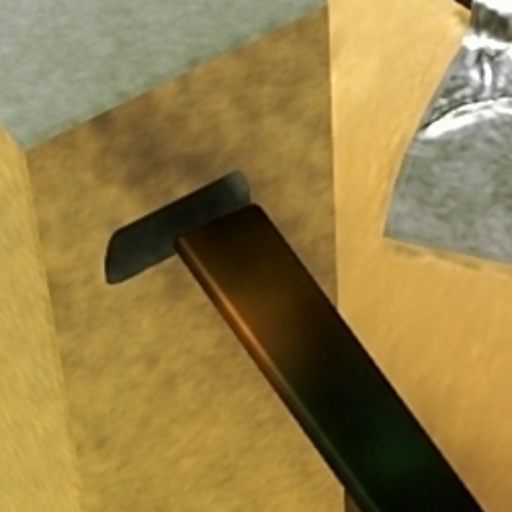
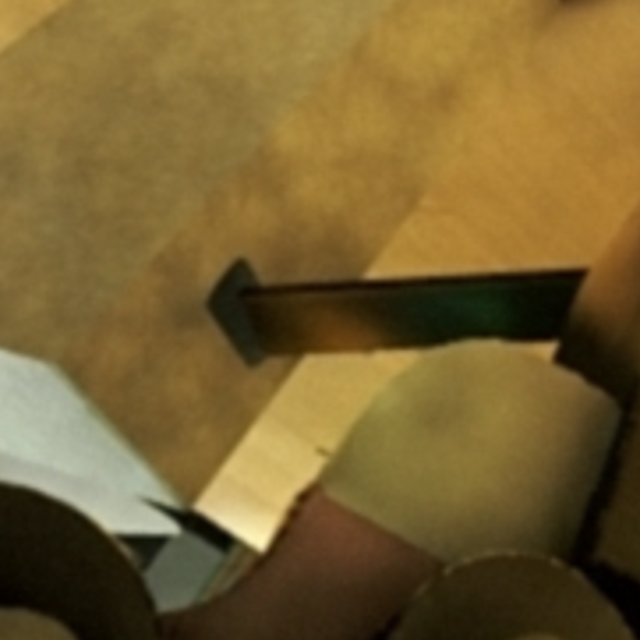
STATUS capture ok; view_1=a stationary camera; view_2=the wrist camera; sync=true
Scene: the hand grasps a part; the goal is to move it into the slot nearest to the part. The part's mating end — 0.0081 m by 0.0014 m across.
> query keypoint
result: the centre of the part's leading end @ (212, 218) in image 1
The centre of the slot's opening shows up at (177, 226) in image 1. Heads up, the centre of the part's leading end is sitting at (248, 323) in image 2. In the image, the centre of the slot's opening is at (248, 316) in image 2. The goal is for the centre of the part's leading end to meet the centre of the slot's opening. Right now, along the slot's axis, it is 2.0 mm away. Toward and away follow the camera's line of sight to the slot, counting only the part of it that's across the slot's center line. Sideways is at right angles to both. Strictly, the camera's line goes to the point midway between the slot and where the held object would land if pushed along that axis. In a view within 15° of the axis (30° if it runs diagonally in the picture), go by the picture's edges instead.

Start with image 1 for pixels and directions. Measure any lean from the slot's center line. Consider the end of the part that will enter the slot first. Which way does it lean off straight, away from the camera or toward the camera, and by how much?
Toward the camera, 17.5°
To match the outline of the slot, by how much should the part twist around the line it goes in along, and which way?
Anticlockwise, 13.4°.
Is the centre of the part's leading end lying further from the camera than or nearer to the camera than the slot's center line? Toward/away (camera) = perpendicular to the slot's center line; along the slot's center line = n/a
nearer
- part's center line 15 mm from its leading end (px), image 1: (333, 381)
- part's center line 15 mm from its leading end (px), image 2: (410, 315)
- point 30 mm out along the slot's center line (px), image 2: (537, 394)
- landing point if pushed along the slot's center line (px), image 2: (229, 318)
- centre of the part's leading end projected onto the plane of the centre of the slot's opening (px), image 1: (197, 201)
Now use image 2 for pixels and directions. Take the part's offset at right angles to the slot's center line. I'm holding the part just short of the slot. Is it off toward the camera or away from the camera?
It's off toward the camera.
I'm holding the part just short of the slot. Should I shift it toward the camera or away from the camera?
I should shift it away from the camera.
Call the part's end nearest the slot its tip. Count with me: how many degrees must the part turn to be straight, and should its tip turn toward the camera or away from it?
5.6 degrees, away from the camera.
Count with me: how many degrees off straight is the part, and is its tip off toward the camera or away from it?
5.6 degrees, toward the camera.
